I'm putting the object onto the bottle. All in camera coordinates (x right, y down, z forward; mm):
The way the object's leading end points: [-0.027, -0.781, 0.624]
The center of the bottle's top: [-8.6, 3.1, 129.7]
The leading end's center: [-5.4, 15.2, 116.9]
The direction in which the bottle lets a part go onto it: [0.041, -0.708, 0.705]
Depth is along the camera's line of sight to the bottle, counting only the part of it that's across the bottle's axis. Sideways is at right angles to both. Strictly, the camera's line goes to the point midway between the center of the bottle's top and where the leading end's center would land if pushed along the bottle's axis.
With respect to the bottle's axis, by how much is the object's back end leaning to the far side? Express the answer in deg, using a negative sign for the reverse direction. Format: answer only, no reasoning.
6
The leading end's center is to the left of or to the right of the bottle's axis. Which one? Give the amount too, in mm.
4 mm right
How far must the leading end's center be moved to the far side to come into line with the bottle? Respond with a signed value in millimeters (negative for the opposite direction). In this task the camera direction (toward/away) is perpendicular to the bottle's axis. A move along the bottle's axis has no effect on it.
1
